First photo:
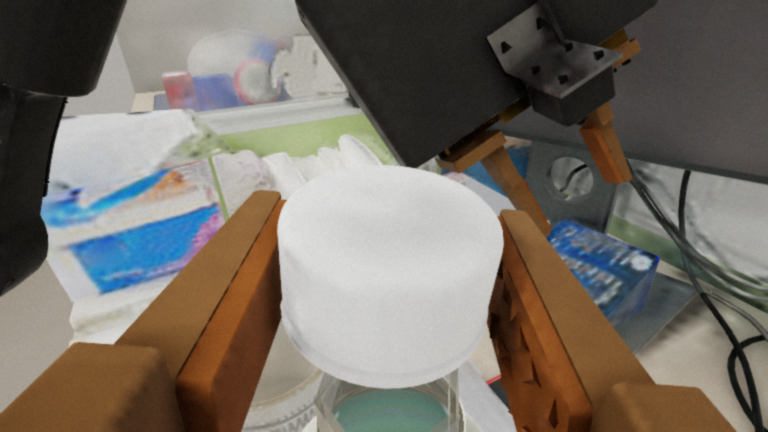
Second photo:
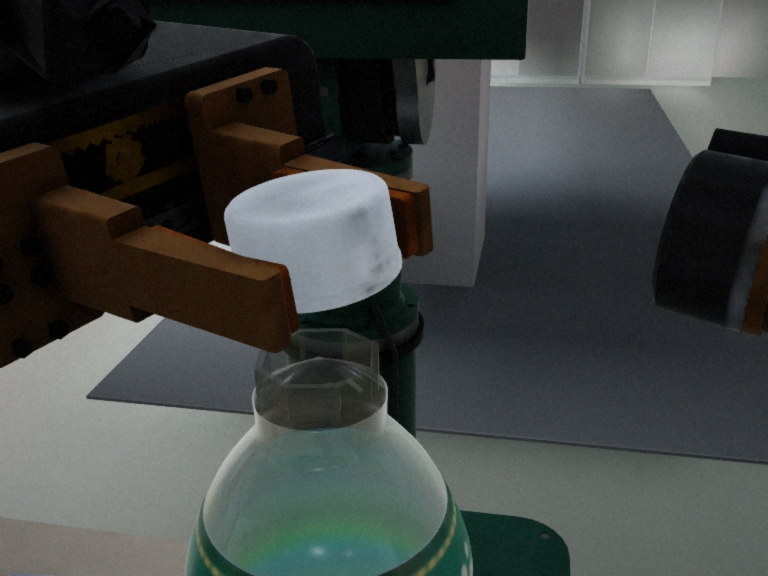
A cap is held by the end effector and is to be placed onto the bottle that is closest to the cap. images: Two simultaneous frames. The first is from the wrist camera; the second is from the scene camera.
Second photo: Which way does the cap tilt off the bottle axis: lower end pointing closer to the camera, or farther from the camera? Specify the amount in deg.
1 deg farther
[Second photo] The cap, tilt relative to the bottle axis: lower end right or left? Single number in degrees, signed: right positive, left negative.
7
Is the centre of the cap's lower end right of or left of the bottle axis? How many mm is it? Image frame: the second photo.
1.3 mm right
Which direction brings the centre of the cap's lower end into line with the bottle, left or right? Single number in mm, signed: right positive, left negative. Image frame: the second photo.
-1.3
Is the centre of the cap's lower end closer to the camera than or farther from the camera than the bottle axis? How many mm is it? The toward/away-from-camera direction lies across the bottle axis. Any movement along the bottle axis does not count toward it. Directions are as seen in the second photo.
0.9 mm closer
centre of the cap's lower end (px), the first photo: (384, 299)
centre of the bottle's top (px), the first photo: (388, 384)
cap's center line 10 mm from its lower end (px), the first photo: (388, 247)
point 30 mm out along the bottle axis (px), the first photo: (383, 232)
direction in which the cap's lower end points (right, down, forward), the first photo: [-0.07, 0.83, 0.55]
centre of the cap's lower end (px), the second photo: (320, 275)
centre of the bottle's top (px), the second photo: (318, 355)
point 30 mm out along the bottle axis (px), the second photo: (309, 208)
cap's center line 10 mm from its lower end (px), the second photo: (311, 225)
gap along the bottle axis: 17.2 mm
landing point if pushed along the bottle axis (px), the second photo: (325, 357)
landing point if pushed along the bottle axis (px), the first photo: (387, 376)
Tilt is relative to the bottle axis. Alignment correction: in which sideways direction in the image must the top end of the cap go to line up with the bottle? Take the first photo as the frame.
Left
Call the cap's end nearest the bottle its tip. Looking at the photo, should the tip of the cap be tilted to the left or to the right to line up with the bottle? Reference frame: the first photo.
To the right.
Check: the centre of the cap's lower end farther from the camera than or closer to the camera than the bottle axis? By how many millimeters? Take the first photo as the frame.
1.6 mm farther
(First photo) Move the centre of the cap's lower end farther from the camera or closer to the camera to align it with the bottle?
closer
